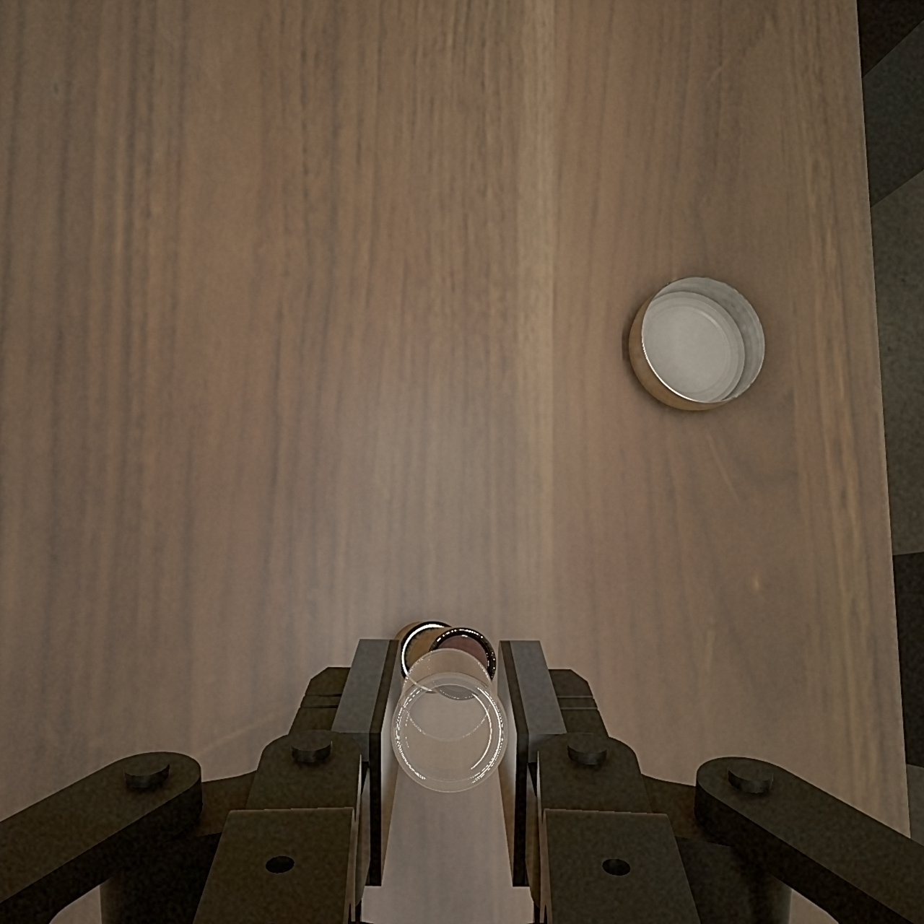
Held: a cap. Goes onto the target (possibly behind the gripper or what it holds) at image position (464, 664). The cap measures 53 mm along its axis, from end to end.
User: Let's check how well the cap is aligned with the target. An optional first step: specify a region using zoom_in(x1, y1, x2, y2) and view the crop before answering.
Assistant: zoom_in(340, 600, 510, 770)
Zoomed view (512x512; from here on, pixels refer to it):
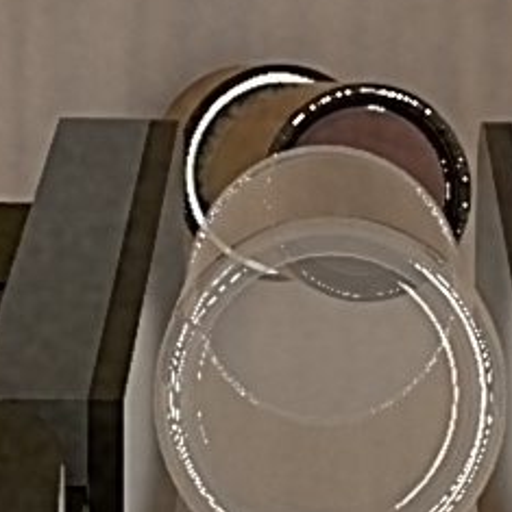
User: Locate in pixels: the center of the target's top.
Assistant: (375, 193)
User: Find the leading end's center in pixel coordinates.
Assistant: (324, 281)
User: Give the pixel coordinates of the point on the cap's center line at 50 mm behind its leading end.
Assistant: (330, 390)
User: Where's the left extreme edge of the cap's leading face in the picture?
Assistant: (189, 281)
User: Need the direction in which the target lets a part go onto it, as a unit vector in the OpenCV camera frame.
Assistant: [-0.18, 0.17, 0.97]
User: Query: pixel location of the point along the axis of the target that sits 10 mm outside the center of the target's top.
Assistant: (404, 200)
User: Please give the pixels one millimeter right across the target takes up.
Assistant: 14.4
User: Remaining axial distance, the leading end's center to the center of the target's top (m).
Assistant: Hard to tell when looking along the axis: about 0.000 to 0.019 m. A look from the side would help.
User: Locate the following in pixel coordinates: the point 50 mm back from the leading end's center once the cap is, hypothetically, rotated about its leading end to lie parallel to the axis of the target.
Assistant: (493, 355)
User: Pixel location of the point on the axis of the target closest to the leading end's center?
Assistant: (382, 195)
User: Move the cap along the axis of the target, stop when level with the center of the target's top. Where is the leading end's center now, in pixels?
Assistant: (318, 279)
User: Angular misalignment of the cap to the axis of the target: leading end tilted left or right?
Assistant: Right
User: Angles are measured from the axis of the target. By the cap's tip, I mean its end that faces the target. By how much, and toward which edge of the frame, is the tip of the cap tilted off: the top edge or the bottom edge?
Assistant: 2° toward the top edge
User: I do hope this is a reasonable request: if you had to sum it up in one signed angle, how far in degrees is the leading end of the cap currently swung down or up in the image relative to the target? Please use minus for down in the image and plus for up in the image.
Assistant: +2°
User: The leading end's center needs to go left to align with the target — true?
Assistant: No
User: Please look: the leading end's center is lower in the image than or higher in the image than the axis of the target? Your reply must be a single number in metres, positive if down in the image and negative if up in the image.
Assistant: 0.006
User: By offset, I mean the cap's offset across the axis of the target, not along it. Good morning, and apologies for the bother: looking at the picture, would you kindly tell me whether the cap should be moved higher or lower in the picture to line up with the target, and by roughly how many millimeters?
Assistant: Higher, by 6 mm
